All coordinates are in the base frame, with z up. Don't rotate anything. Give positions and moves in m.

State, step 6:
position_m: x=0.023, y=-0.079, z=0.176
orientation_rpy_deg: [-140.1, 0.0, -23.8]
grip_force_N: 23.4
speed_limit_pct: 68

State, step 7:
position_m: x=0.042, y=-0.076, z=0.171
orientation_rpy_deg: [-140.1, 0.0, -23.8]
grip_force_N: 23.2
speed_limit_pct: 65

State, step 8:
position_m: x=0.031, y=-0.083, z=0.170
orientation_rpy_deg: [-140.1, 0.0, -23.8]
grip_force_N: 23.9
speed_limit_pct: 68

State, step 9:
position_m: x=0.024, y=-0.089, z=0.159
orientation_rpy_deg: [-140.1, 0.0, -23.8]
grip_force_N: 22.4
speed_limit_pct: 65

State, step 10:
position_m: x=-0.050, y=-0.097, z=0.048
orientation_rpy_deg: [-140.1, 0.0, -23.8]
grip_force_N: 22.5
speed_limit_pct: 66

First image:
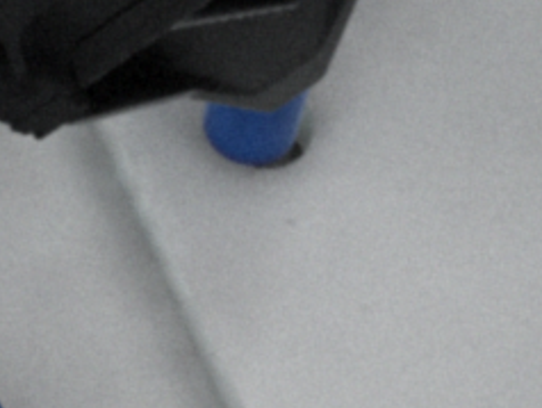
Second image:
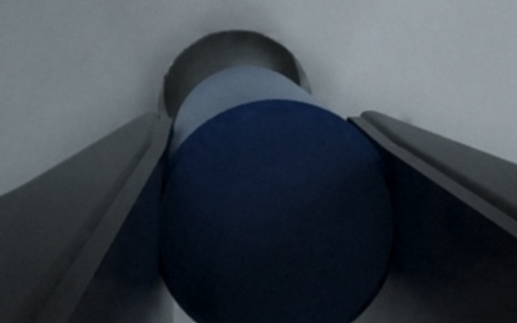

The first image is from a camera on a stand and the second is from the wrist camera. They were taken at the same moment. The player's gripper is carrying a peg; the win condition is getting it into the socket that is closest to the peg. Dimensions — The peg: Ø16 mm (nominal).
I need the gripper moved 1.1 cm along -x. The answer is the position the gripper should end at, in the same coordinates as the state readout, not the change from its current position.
x=-0.061, y=-0.097, z=0.048
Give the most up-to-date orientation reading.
[-140.1, 0.0, -23.8]
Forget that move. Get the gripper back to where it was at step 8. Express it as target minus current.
x=0.081, y=0.014, z=0.122
